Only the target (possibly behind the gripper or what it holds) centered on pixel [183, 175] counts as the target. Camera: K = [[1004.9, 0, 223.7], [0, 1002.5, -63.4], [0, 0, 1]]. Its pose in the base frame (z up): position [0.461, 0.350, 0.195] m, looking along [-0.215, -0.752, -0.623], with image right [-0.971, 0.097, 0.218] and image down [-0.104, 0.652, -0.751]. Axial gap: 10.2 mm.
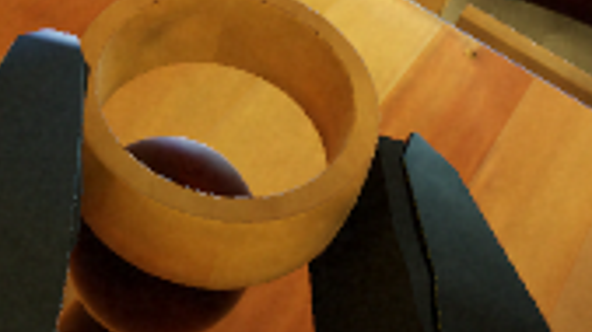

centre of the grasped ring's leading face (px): (209, 155)
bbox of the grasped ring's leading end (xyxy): [61, 45, 352, 291]
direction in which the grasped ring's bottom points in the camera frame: [-0.16, 0.74, 0.66]
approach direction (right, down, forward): [-0.22, 0.75, 0.62]
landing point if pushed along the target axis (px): (194, 198)
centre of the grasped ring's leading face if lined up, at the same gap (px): (197, 131)
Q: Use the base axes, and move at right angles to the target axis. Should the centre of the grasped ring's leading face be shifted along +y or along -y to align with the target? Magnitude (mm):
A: 4 mm -y
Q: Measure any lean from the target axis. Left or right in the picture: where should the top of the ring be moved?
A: Right
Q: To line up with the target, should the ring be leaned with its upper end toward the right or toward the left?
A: Its upper end should be leaned toward the right.
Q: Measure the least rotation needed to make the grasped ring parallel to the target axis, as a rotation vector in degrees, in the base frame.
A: [2, -4, 0]
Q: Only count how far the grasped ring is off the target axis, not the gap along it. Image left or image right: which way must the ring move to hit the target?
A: Image left
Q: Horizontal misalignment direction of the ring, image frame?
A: right
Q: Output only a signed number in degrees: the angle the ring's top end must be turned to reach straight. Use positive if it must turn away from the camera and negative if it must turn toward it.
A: 3
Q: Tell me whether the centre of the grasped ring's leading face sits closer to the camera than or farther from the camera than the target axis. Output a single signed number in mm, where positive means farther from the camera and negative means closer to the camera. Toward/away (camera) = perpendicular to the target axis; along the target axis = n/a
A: -3
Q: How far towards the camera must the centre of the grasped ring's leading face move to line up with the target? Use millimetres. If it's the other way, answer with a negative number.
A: -3
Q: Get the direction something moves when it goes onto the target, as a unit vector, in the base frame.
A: [0.00, 0.00, -1.00]
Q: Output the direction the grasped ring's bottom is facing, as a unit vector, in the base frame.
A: [-0.06, -0.03, -1.00]
